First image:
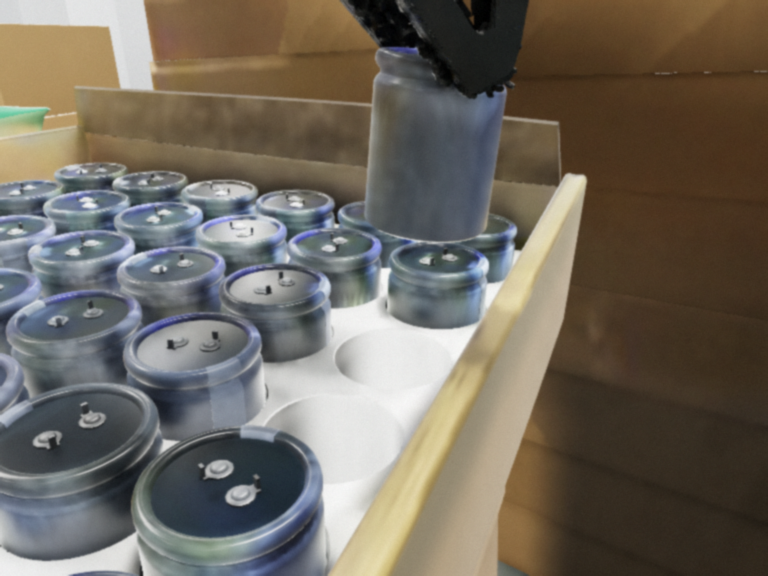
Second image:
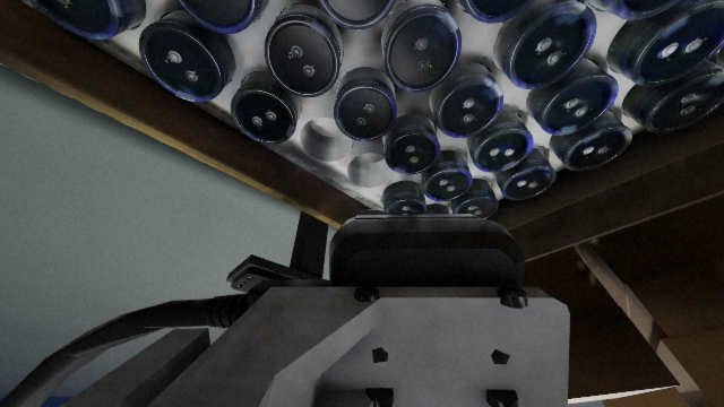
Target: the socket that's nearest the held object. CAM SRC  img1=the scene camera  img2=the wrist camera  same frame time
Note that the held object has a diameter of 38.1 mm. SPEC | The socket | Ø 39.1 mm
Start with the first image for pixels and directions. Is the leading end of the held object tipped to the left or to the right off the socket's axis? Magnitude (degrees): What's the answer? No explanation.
left, 4°

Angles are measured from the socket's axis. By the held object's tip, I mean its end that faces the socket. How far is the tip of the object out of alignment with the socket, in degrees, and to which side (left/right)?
4 degrees, left

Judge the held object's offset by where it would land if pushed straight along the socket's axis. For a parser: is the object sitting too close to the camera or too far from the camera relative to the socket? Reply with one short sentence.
It is too far from the camera.

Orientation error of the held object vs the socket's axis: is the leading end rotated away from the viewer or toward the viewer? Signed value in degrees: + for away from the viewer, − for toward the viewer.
-1

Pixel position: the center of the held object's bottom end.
(424, 222)

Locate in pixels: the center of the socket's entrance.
(392, 356)

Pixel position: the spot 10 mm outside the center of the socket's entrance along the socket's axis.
(393, 330)

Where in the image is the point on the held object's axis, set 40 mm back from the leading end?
(439, 90)

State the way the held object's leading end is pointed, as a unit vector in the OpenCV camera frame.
[-0.08, 0.91, 0.40]

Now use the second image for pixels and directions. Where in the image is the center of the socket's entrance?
(370, 172)

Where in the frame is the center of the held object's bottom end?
(372, 223)

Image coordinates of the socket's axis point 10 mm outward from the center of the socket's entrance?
(370, 180)

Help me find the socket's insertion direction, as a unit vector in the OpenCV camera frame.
[0.00, -0.76, 0.64]

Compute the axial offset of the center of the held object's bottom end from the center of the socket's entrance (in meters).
0.0463 m

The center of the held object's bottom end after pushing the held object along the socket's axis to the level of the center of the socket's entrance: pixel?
(370, 180)

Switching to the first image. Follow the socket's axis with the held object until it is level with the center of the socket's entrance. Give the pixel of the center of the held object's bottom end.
(418, 350)
